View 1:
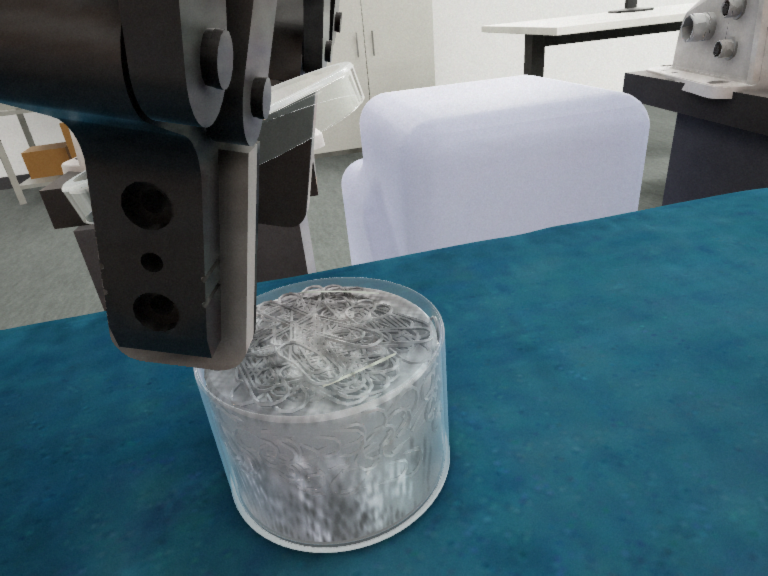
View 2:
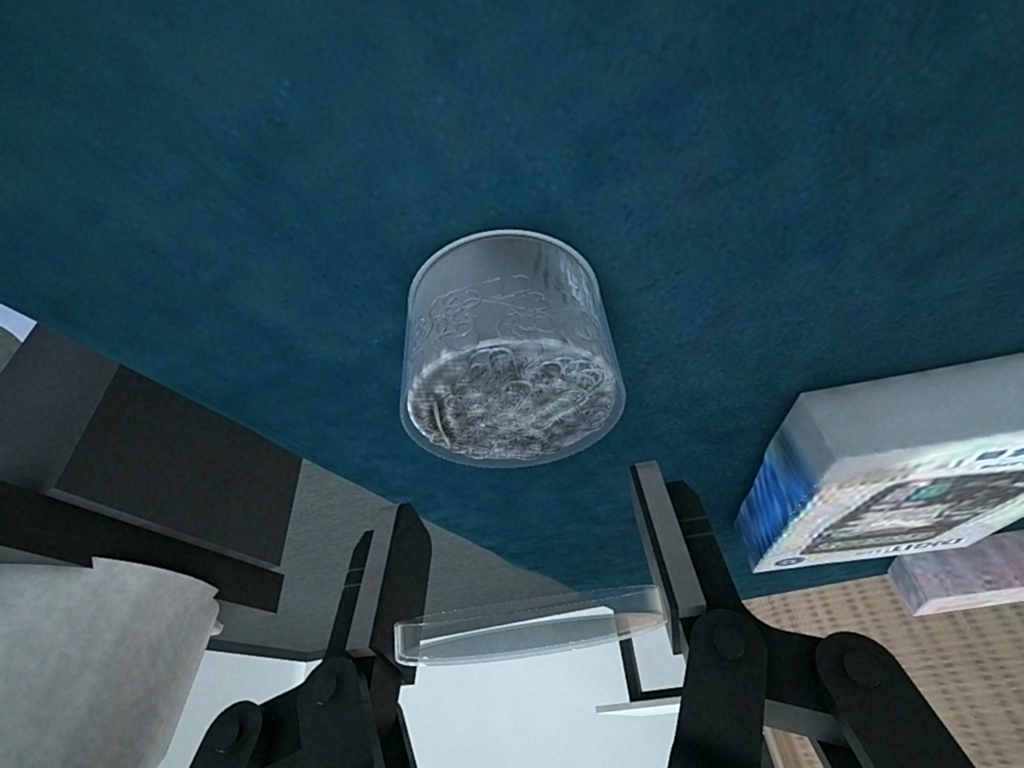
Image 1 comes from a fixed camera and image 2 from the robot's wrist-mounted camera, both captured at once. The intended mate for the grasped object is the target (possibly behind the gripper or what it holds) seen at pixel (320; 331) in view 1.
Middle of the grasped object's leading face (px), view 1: (228, 153)
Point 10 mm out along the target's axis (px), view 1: (313, 294)
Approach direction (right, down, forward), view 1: [0.09, 0.88, 0.47]
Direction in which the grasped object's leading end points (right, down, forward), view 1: [0.35, 0.83, 0.44]
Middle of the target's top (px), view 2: (513, 417)
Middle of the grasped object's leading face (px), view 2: (528, 603)
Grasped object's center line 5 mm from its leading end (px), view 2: (531, 627)
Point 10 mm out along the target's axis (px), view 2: (516, 451)
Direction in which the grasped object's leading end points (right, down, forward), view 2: [-0.13, -0.92, 0.37]
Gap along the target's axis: 42.0 mm
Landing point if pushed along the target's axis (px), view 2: (514, 443)
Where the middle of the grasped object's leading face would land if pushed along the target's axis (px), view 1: (267, 328)

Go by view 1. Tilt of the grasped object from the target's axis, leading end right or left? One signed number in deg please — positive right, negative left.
15

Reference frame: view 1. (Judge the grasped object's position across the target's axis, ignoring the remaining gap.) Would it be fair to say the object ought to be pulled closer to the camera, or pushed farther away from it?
pulled

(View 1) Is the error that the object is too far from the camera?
Yes

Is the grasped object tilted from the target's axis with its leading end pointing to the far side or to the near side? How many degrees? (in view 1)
Near side, 4°
